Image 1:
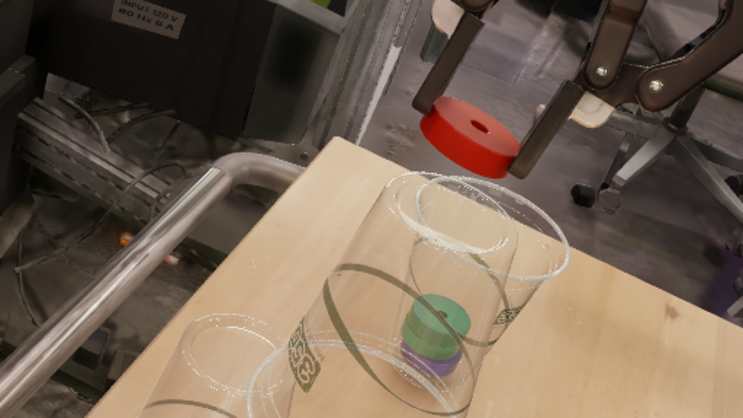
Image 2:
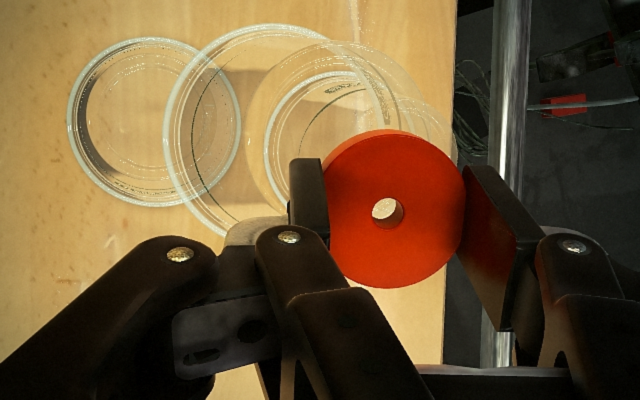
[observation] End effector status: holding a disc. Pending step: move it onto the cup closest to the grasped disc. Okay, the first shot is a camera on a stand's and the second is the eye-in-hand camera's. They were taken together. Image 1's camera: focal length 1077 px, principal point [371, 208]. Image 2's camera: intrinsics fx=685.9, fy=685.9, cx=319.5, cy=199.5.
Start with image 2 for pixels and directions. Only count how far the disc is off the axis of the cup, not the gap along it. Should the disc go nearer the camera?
Yes
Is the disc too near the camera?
No
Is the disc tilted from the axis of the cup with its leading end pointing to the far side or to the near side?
Far side
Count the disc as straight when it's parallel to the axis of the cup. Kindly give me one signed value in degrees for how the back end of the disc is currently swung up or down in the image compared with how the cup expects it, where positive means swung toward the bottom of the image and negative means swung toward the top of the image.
+8.9°
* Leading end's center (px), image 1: [463, 148]
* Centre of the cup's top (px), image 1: [449, 218]
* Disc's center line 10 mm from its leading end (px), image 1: [477, 125]
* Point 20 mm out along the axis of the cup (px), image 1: [470, 173]
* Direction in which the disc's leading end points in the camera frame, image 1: [-0.48, 0.78, 0.41]
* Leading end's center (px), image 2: [383, 203]
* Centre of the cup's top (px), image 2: [339, 138]
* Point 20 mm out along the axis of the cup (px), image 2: [360, 139]
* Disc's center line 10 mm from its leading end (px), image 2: [390, 213]
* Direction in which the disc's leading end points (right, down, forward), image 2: [-0.08, -0.22, 0.97]
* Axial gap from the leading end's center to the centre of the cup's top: 19.7 mm
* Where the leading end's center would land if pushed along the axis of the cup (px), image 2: [361, 196]
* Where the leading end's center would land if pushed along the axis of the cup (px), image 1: [444, 192]
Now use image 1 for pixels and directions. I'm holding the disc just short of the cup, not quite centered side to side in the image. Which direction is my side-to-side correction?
Rightward.
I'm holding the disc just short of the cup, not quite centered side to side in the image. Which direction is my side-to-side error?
Leftward.
